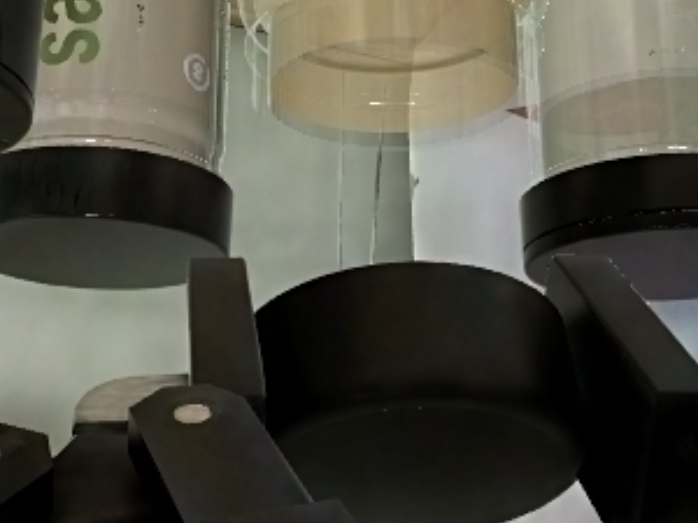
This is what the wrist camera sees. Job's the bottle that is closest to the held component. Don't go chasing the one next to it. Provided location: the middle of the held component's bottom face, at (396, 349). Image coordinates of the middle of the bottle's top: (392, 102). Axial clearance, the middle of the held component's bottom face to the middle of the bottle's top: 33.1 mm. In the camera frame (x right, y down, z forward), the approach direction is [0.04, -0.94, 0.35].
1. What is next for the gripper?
Swing the held component's tail end 4.8 degrees left and 17.4 degrees away from the camera, pivoting on its leading end. Then slide it straight on.
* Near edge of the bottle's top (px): (392, 43)
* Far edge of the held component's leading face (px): (402, 424)
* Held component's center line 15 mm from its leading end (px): (409, 462)
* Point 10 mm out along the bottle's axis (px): (394, 174)
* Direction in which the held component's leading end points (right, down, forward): [0.00, -0.79, 0.62]
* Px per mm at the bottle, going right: 7.6
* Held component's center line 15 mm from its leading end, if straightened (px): (398, 473)
